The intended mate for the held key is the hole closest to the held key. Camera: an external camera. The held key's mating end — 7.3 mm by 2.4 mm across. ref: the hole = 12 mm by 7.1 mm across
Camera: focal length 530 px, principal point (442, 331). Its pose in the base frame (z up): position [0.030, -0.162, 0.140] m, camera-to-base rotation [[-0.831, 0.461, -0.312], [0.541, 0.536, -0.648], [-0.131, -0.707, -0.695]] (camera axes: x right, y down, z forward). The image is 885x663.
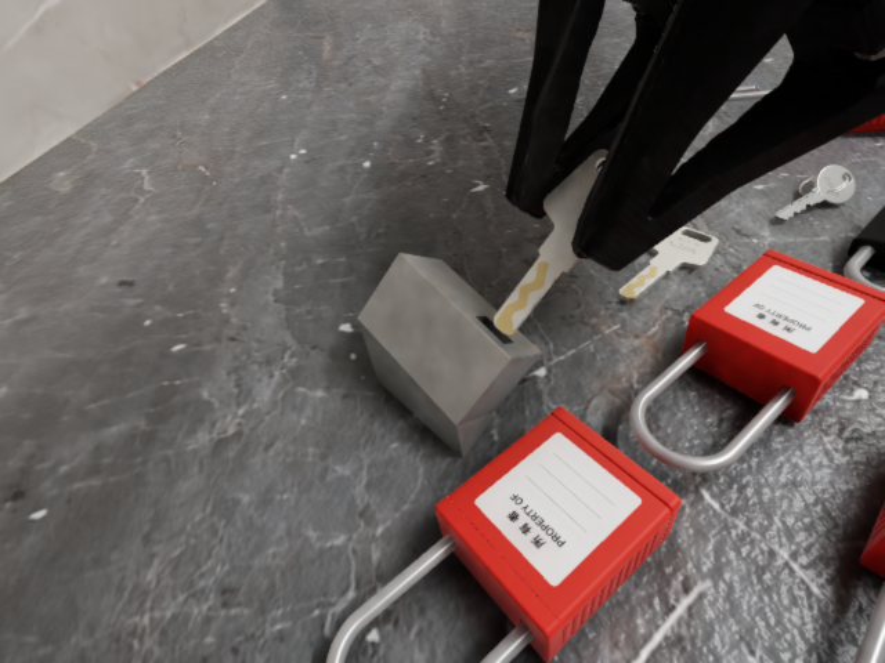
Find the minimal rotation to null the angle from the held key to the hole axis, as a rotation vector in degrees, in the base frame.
[-3, 5, -3]
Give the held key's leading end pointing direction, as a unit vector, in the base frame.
[0.76, -0.05, -0.65]
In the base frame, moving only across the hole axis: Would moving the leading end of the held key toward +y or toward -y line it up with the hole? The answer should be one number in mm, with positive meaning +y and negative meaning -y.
-5.0
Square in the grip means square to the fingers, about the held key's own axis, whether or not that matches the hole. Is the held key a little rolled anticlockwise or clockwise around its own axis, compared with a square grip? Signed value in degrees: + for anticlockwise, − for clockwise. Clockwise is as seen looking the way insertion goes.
18.8
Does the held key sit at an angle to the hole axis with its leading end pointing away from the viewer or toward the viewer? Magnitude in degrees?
Toward, 6.6°
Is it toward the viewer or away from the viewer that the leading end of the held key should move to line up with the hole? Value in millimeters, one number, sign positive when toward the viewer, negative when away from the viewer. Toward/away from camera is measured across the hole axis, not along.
-6.4
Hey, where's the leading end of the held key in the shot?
(500, 330)
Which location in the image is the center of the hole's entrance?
(494, 329)
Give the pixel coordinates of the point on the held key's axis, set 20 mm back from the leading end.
(546, 271)
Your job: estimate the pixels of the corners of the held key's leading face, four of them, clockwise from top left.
(490, 322), (493, 323), (511, 338), (508, 338)
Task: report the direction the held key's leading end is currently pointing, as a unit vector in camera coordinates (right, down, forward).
[-0.57, 0.78, 0.25]
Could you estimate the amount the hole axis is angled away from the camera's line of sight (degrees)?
72.7°
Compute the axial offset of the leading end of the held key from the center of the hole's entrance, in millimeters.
2.8 mm
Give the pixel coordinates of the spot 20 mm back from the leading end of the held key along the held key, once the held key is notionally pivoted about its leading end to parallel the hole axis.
(546, 272)
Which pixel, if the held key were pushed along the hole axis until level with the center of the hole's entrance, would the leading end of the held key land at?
(494, 338)
